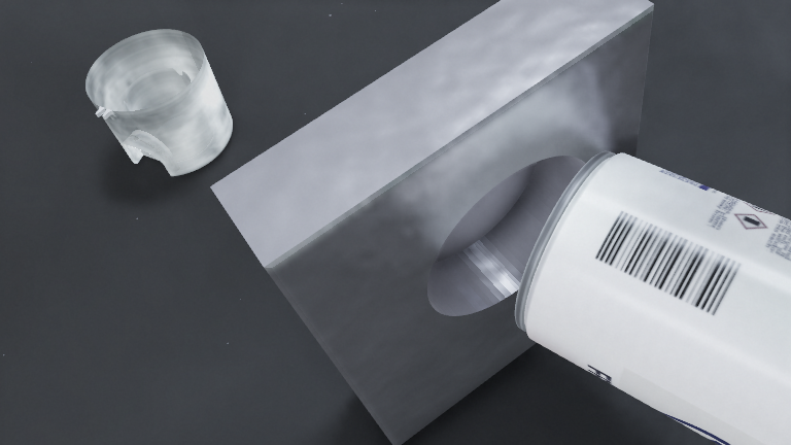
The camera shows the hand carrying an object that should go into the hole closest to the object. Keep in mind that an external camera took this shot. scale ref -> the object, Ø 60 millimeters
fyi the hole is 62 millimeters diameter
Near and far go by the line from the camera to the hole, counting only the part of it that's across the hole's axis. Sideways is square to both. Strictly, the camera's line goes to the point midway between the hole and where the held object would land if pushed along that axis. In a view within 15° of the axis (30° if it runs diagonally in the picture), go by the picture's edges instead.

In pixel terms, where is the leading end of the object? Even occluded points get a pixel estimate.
(565, 241)
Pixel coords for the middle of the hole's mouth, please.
(512, 241)
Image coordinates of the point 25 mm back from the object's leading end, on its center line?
(645, 280)
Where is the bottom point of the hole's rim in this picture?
(439, 313)
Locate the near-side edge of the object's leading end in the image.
(549, 215)
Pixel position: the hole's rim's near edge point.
(473, 206)
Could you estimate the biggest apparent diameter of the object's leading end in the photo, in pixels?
197
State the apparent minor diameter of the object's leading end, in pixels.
47
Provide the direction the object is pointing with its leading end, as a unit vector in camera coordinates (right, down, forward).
[-0.79, -0.42, 0.44]
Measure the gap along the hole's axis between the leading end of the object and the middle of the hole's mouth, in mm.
9.9
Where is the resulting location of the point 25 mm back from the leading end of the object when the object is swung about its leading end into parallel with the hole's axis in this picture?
(626, 299)
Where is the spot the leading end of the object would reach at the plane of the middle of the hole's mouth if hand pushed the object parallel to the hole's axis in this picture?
(542, 220)
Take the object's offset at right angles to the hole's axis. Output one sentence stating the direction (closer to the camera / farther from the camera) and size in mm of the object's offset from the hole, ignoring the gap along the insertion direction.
The object is 4.5 mm farther from the camera.
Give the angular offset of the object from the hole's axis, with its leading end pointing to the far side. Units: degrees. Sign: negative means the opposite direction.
-9
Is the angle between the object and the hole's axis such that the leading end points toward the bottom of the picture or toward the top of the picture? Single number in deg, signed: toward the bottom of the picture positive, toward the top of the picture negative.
+18
